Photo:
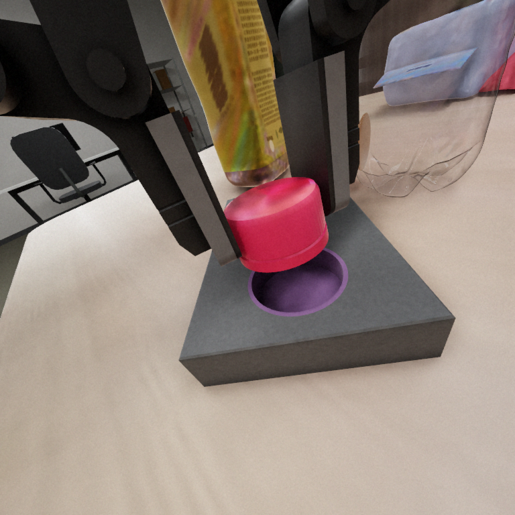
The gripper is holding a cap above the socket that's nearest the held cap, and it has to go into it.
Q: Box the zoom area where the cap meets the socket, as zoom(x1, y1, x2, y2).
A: zoom(200, 160, 380, 340)
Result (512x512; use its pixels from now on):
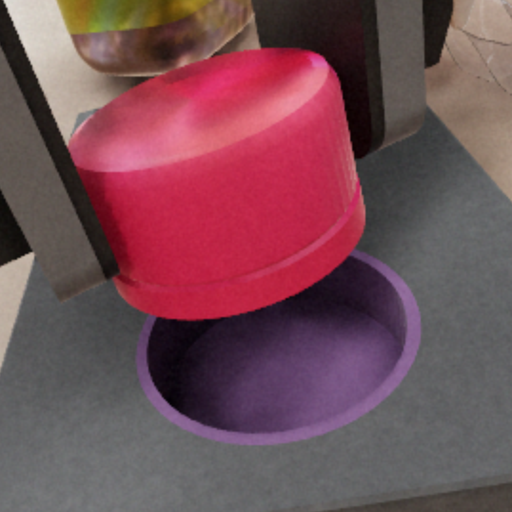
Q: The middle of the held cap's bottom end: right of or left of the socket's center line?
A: Left
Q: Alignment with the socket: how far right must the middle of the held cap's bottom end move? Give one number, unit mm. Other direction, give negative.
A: 1.4
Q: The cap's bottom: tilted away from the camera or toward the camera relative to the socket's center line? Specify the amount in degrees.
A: Toward, 3 degrees
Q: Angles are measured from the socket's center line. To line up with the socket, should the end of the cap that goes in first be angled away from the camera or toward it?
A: away
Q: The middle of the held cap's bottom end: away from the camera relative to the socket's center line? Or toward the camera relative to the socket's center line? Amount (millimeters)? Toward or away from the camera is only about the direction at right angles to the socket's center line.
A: Away, 1.7 mm
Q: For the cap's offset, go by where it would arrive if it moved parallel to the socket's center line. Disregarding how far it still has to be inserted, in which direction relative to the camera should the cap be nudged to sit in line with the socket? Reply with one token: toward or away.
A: toward
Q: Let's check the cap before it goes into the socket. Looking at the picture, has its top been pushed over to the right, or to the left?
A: Left
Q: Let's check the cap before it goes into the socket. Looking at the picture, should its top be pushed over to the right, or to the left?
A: Right
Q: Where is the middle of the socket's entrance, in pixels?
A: (269, 326)
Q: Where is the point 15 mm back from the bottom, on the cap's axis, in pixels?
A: (197, 116)
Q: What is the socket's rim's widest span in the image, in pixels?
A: 263 px
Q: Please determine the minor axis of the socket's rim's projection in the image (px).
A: 181 px
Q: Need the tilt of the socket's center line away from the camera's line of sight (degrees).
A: 48 degrees
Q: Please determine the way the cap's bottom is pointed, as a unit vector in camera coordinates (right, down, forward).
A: [0.31, 0.79, 0.53]
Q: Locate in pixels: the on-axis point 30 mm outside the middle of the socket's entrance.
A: (214, 108)
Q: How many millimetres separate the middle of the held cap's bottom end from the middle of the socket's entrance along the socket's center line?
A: 13.7 mm
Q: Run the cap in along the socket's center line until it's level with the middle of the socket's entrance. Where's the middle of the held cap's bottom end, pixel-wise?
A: (256, 320)
